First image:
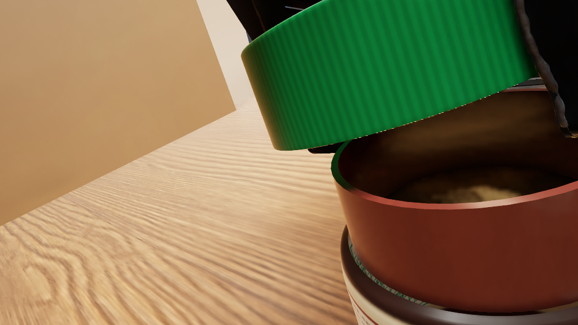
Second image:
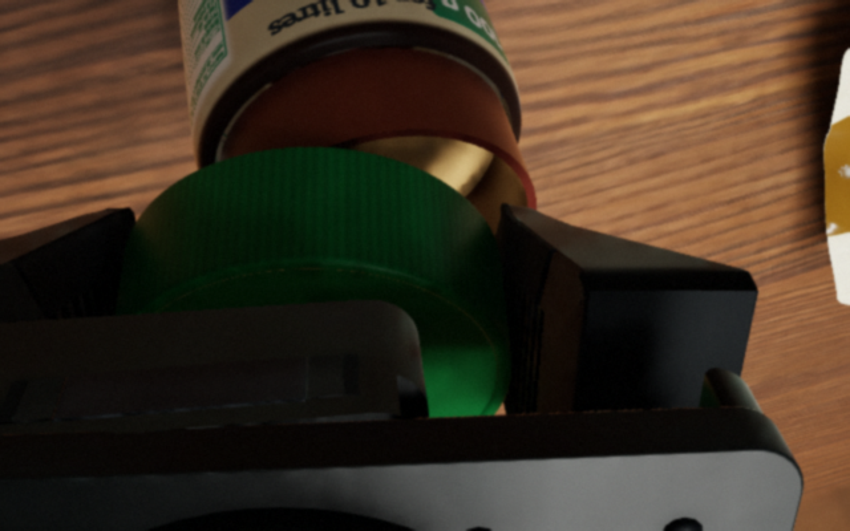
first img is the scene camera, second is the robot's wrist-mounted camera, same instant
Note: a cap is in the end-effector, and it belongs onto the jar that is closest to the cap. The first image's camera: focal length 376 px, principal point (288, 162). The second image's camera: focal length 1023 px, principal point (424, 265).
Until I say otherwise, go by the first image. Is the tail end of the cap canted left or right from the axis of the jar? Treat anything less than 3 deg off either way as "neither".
left
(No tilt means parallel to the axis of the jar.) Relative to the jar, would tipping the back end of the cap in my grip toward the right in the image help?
Yes
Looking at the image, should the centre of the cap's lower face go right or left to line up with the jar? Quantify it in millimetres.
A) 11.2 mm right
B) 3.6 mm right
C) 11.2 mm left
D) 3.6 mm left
A
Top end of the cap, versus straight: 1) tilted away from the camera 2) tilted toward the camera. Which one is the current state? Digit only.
1
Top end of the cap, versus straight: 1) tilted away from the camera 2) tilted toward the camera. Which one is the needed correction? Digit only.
2
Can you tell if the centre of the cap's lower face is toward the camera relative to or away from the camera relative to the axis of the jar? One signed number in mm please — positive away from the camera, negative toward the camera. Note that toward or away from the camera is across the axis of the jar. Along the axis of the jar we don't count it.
10.1
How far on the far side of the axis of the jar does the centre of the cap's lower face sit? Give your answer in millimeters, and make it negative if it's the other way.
10.1
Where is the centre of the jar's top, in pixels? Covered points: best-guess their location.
(464, 135)
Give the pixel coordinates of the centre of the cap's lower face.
(404, 98)
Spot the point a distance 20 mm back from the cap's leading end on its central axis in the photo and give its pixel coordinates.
(379, 16)
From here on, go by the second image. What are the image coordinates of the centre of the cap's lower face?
(315, 281)
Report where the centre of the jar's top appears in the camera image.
(387, 240)
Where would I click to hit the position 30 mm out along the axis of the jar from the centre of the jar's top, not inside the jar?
(422, 373)
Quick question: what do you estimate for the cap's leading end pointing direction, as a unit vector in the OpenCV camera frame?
[-0.06, -0.77, 0.64]
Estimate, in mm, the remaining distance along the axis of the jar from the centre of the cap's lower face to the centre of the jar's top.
8.1 mm
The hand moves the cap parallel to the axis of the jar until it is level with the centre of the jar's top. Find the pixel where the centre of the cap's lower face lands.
(308, 247)
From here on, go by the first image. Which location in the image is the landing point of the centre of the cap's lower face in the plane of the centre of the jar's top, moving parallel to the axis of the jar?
(410, 128)
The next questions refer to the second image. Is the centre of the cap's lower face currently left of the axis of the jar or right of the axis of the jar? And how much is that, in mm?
left, 14.7 mm
